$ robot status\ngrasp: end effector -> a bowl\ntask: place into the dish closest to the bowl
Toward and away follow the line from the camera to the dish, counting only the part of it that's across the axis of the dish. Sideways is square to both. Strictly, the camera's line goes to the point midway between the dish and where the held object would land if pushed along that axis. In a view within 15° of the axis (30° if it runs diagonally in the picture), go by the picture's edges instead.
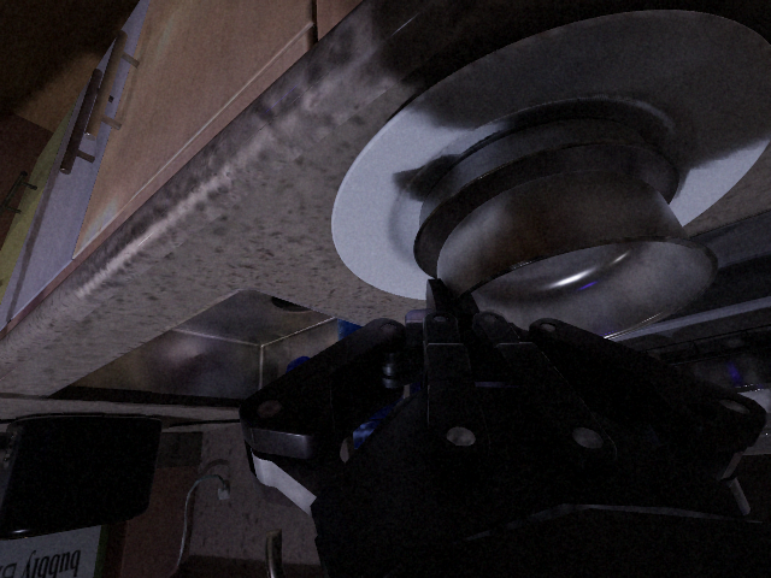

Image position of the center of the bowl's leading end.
(536, 239)
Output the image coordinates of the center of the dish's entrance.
(533, 236)
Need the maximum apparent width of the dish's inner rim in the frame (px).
262
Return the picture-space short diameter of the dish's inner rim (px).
116
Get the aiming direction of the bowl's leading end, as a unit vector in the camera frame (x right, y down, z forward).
[-0.07, -0.87, 0.50]
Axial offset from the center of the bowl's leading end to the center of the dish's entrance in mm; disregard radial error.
11.1 mm
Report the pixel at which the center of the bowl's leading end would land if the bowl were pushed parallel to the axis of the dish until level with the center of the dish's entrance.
(530, 221)
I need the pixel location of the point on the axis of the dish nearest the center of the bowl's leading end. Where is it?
(539, 253)
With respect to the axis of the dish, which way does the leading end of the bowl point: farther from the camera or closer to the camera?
farther
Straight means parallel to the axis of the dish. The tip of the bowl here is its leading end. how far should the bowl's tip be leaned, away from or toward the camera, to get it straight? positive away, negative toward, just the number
-5°
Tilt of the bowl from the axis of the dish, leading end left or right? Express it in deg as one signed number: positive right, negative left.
-1
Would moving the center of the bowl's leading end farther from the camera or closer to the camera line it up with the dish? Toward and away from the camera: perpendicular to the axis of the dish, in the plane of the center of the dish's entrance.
farther
